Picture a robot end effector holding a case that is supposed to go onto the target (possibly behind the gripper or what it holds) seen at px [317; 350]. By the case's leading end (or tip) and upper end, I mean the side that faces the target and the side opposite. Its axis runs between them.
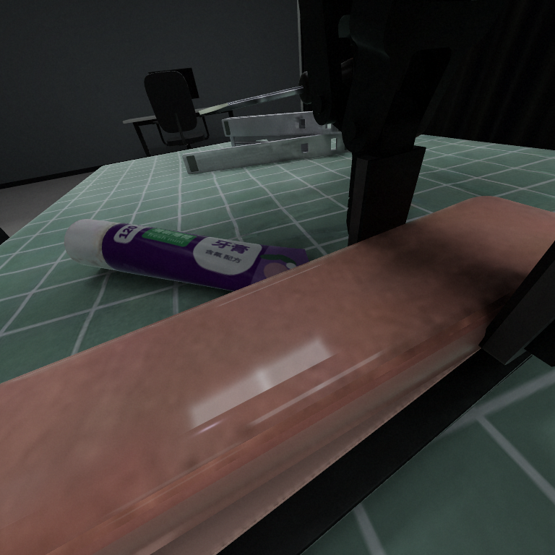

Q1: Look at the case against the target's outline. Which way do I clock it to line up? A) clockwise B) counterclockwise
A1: B

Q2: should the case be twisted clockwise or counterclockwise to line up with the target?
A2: counterclockwise

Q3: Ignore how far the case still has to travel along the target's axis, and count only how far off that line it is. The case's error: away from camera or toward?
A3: Toward the camera.

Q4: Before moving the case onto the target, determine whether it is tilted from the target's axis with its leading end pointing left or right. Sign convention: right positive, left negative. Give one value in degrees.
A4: 1

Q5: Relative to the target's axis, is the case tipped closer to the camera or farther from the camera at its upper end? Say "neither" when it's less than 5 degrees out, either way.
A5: neither

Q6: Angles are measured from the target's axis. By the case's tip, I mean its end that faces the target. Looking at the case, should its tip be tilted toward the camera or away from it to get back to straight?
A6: toward

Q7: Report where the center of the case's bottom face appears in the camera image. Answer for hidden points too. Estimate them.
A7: (311, 347)

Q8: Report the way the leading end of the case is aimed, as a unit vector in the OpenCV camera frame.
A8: [0.13, 0.75, 0.64]

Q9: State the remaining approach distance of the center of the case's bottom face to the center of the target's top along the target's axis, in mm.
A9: 4.9 mm

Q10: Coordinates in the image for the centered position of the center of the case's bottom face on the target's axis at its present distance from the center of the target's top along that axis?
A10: (317, 341)

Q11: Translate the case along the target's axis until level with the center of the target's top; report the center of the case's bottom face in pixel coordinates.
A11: (311, 356)
